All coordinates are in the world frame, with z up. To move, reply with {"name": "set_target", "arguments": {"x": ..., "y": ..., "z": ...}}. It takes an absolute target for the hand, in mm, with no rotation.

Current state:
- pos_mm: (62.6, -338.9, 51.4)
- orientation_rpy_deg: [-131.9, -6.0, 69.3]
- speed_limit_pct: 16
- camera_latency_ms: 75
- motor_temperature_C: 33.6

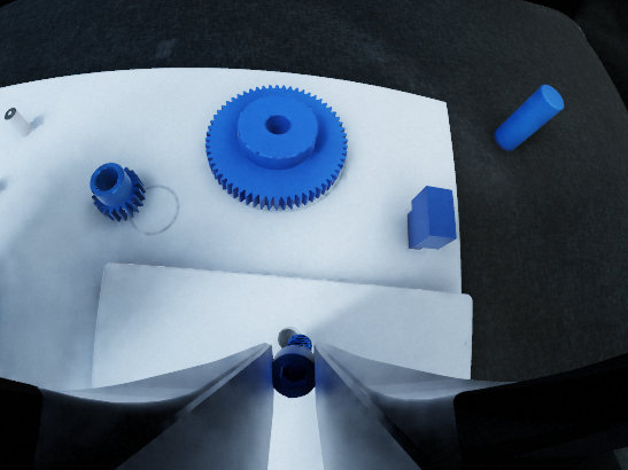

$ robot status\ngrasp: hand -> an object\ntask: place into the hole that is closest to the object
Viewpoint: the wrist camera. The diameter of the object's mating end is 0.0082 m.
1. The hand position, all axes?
(62.6, -338.9, 51.4)
